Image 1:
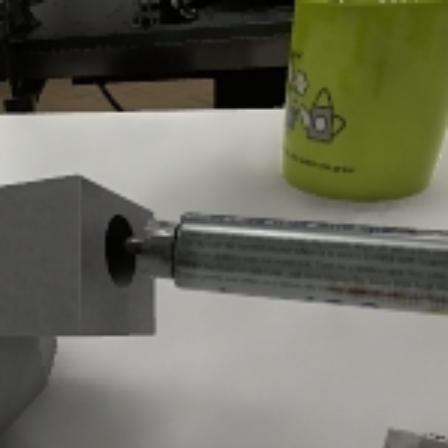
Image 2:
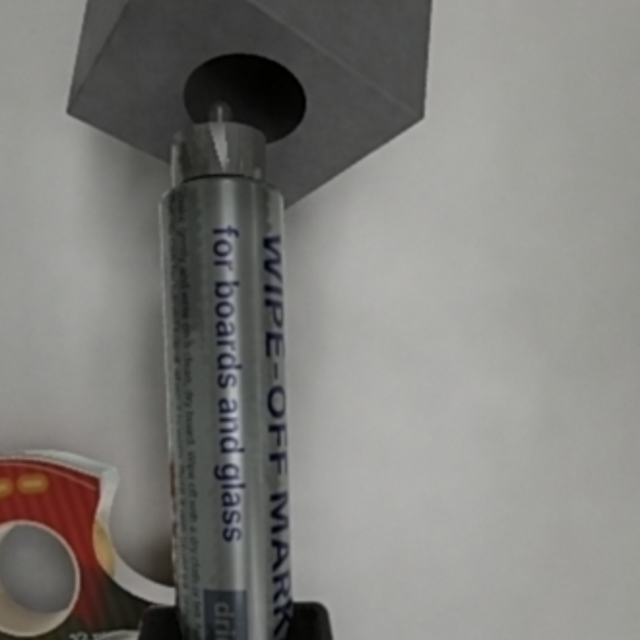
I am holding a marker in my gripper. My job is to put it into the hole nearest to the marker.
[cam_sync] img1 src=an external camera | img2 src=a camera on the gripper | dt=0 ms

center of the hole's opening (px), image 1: (121, 251)
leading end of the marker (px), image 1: (124, 244)
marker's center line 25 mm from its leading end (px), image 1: (226, 253)
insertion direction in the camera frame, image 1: [-0.89, 0.03, 0.46]
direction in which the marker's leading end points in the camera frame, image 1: [-0.97, -0.10, 0.22]
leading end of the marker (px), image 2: (218, 103)
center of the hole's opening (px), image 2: (244, 104)
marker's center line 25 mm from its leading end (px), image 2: (223, 273)
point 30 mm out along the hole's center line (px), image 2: (221, 283)
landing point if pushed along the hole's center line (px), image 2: (220, 84)
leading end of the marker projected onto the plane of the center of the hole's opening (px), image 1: (113, 245)
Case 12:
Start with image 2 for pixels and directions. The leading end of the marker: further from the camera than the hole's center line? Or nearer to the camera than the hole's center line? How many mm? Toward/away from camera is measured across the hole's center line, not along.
3.2 mm nearer
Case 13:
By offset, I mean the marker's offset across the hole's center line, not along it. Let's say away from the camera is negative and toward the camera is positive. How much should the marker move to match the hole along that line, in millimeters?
-3.2 mm
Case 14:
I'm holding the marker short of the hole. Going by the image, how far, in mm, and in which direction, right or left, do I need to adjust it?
4.0 mm, right
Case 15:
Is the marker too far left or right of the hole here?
left
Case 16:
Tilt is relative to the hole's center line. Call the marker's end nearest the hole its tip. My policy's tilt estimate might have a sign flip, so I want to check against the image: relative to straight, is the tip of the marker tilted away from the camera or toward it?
The tip is tilted toward the camera.
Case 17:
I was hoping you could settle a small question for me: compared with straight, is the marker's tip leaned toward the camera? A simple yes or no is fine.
Yes
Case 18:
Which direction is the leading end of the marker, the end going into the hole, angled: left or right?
left
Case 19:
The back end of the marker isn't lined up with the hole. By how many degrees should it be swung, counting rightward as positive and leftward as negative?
-9.7°
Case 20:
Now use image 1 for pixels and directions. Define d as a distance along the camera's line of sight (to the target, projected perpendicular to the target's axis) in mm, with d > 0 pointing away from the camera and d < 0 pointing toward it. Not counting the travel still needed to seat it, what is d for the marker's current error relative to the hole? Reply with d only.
-4.8
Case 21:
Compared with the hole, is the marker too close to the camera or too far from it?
Too close
